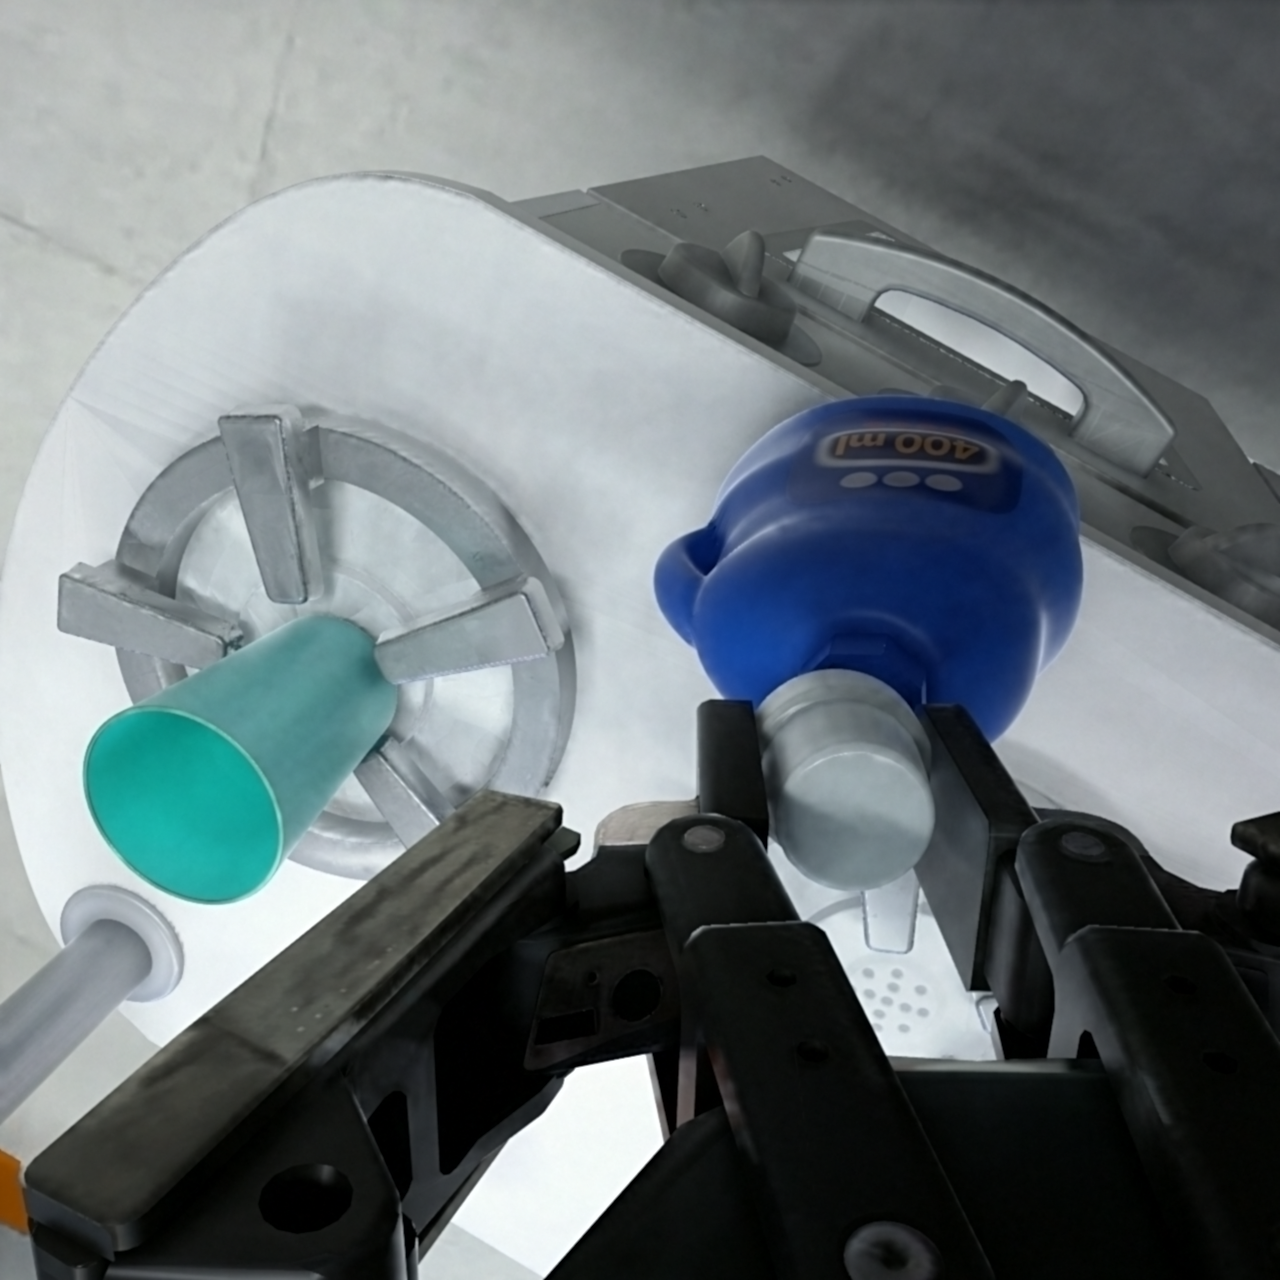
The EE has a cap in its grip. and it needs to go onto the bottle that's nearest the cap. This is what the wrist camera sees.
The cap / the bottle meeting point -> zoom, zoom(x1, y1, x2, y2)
zoom(610, 590, 1000, 980)
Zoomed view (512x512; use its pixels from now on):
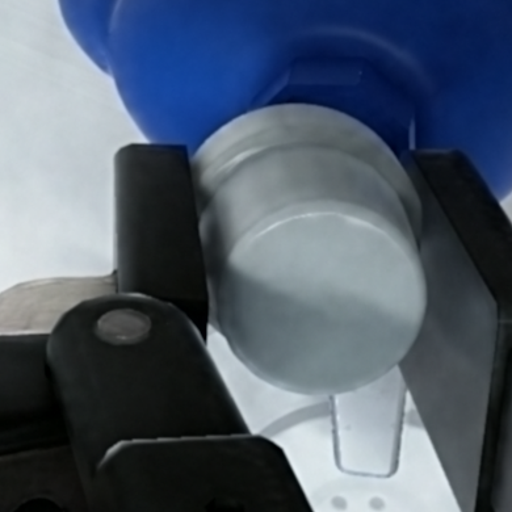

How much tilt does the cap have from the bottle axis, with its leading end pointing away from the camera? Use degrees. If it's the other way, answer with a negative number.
+11.7

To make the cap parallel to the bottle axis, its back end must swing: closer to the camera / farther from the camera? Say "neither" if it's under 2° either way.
farther

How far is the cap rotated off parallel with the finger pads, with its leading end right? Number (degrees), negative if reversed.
+2.1

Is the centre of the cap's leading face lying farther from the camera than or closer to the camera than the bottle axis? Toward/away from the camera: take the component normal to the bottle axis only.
farther

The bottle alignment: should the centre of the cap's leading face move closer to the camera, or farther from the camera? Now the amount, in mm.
closer, 1 mm

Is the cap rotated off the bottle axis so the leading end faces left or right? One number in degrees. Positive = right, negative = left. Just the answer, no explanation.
-11.3
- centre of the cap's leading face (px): (291, 217)
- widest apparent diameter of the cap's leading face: 240 px
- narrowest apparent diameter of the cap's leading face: 224 px
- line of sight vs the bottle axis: 26.4°
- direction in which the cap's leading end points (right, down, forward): [0.04, -0.24, 0.97]
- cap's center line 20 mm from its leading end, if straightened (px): (264, 315)
